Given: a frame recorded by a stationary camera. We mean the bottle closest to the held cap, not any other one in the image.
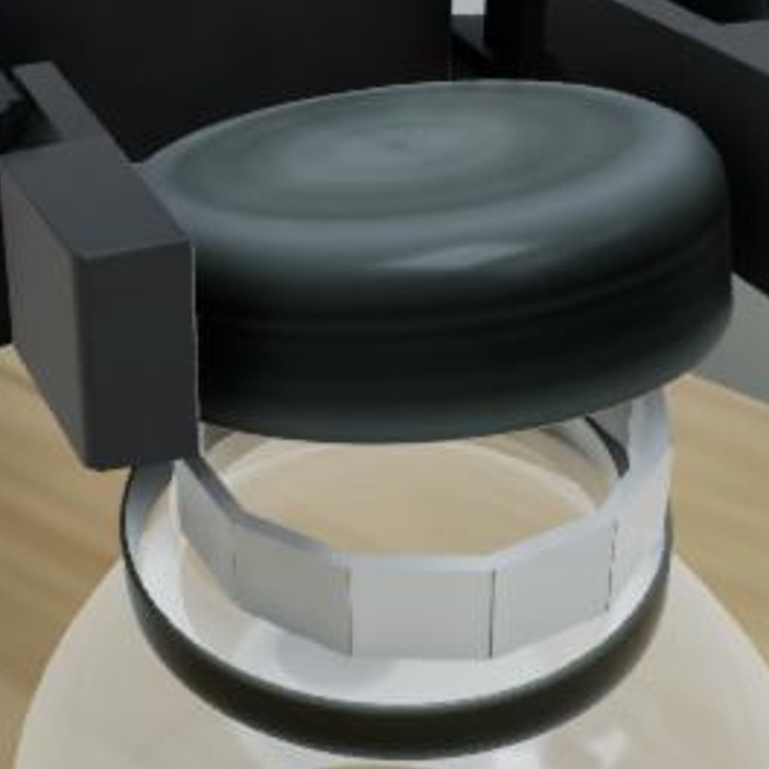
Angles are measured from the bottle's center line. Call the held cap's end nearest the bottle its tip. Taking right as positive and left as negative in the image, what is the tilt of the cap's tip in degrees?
4°
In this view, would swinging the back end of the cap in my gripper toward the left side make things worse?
Yes
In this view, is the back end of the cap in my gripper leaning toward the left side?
Yes
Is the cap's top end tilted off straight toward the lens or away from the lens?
Away from the lens, 17 degrees.
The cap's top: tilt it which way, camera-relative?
Toward the camera.
